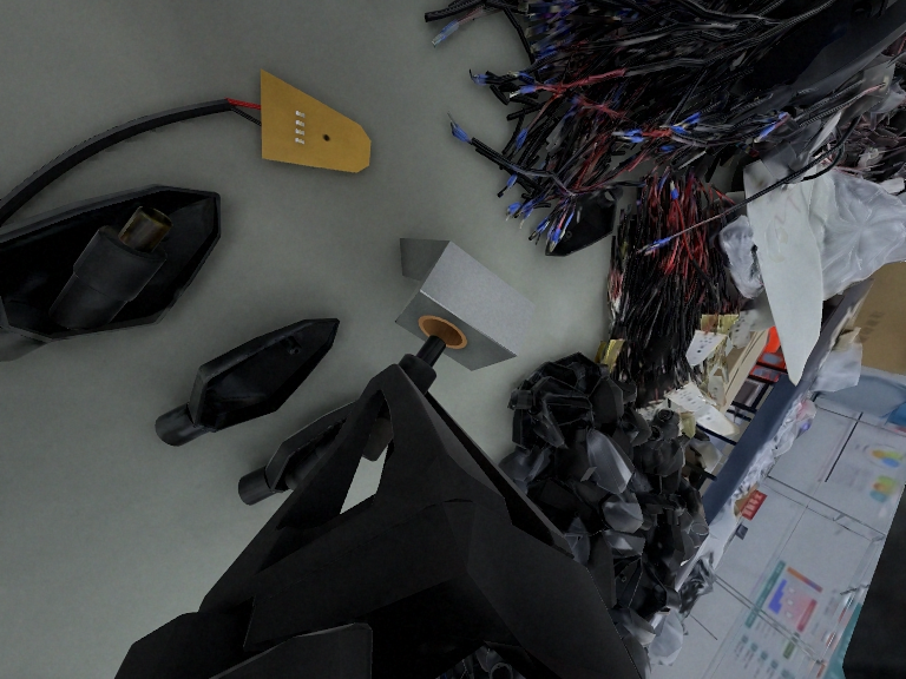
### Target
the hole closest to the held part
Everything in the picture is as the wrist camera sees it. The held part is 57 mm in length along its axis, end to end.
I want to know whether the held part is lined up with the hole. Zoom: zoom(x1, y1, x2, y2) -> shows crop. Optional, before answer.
zoom(290, 280, 510, 500)
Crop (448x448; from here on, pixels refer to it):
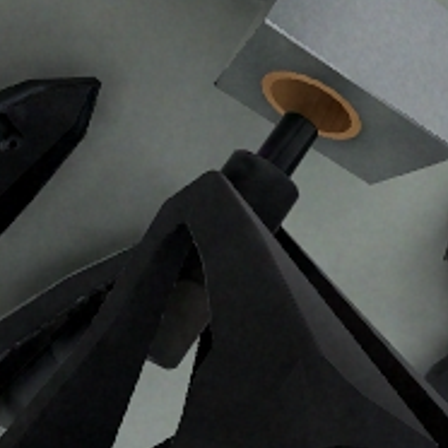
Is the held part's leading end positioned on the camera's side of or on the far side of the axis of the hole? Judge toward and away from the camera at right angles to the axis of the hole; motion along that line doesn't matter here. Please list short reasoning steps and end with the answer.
Leading end at (302, 122), hole at (310, 107)
Gap along the axis ≈ 5.6 mm
Pushed straight in, it lands at (313, 102)
Its miss has a component of 4.9 px towards the camera
Scale that way ≈ 1.88 px/mm
Offset = 4.9 / 1.88 = 2.6 mm
Final answer: camera's side
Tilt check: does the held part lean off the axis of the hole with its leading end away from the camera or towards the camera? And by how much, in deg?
towards, 6 degrees
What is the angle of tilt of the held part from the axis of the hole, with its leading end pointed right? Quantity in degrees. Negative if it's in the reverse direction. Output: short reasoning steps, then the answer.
Leading end at (302, 122)
50 mm back along its center line: (165, 318)
If it were straight, that would be at (192, 334)
The difference has a component of 31.5 px left
At about 5.16 px/mm, that's 31.5 / 5.16 = 6.1 mm
Its rear end leans asin(6.1 / 50) = 7° that way, so its leading end points right
Final answer: 7
